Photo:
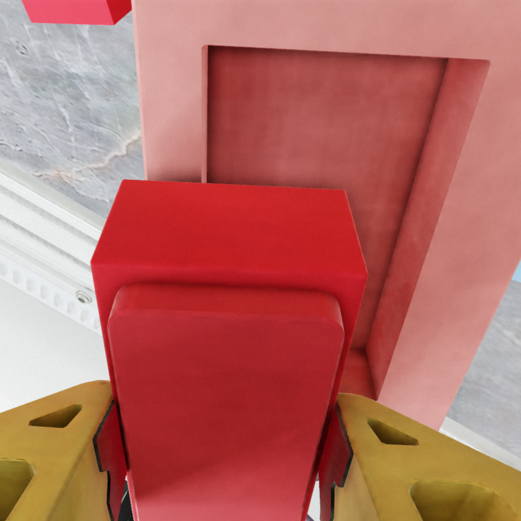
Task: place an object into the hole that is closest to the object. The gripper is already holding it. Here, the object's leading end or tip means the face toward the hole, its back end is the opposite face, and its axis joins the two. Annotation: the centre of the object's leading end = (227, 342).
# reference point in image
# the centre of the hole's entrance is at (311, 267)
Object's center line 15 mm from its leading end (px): (223, 412)
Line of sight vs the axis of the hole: 38°
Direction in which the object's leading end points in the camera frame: [0.02, -0.63, 0.77]
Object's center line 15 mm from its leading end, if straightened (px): (224, 412)
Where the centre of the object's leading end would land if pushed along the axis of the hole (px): (228, 324)
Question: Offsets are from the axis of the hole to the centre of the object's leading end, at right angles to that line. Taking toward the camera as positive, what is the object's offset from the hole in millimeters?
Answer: -12.5 mm
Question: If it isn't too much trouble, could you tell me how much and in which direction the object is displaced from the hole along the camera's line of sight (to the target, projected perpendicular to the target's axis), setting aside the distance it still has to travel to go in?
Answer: 12.5 mm away from the camera
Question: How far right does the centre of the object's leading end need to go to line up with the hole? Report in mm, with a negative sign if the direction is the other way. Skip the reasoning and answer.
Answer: 15.1
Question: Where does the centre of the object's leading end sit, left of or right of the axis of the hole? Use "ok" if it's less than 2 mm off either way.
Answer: Left
